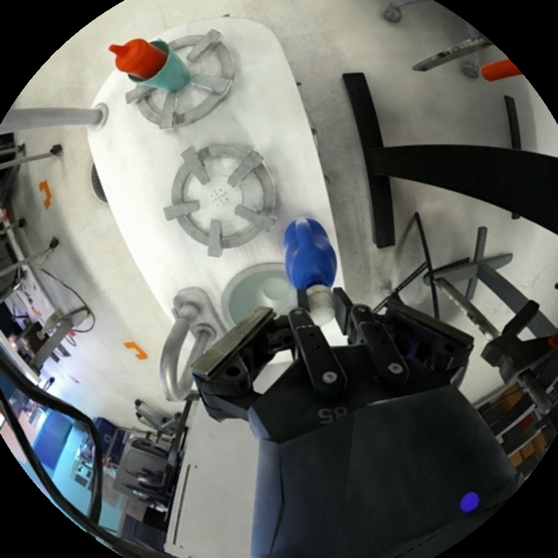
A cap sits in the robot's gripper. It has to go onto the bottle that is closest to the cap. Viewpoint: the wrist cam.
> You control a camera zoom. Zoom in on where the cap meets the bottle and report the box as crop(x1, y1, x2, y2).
crop(260, 240, 360, 340)
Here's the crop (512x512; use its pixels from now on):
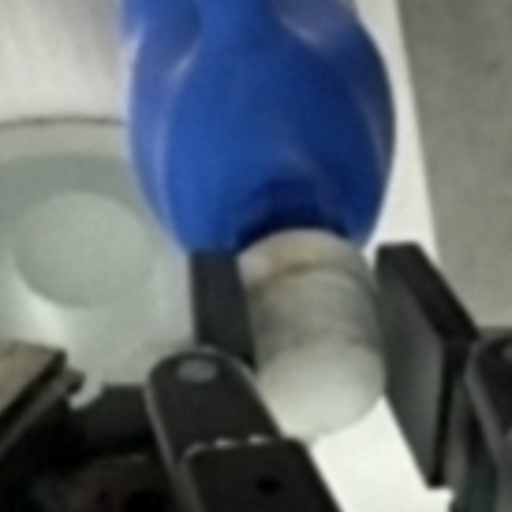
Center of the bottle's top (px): (290, 254)
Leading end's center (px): (298, 294)
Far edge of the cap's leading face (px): (311, 353)
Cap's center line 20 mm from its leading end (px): (316, 373)
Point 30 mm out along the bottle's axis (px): (315, 368)
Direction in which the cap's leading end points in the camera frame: [0.01, -0.50, 0.87]
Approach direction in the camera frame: [0.02, -0.50, 0.86]
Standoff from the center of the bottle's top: 8 mm
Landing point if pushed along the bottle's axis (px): (291, 265)
